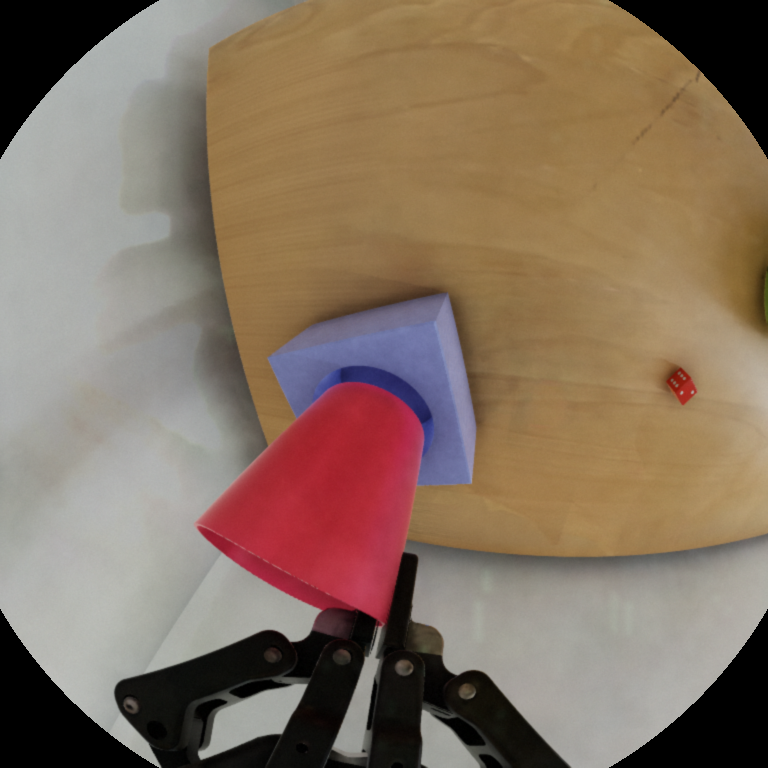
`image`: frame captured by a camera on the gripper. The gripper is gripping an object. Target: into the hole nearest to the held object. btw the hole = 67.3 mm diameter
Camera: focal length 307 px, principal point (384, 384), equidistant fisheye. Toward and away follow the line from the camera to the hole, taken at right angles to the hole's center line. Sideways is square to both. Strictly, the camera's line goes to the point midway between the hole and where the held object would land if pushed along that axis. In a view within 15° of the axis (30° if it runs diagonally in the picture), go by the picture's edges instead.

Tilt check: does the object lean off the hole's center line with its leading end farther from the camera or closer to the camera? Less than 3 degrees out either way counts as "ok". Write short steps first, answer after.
If it were straight, the object would be seen about 43° from end-on
It's seen about 51° from end-on
Its tail end leans 51 - 43 = 8° farther from the camera, so its leading end points closer to the camera
=> Closer
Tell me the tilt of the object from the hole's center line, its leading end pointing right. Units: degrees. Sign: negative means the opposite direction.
0
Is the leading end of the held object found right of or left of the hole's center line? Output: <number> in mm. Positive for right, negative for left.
0.7
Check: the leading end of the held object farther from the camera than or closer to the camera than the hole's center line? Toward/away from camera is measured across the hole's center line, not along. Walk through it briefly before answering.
Leading end at (369, 427), hole at (369, 423)
Gap along the axis ≈ 6.3 mm
Pushed straight in, it lands at (373, 419)
Its miss has a component of 5.1 px closer to the camera
Scale that way ≈ 1.43 px/mm
Offset = 5.1 / 1.43 = 3.6 mm
=> Closer
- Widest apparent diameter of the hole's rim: 128 px
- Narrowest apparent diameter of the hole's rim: 95 px
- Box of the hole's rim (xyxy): [312, 366, 433, 469]
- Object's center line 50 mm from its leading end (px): (324, 510)
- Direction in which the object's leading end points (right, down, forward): [0.33, -0.60, 0.73]
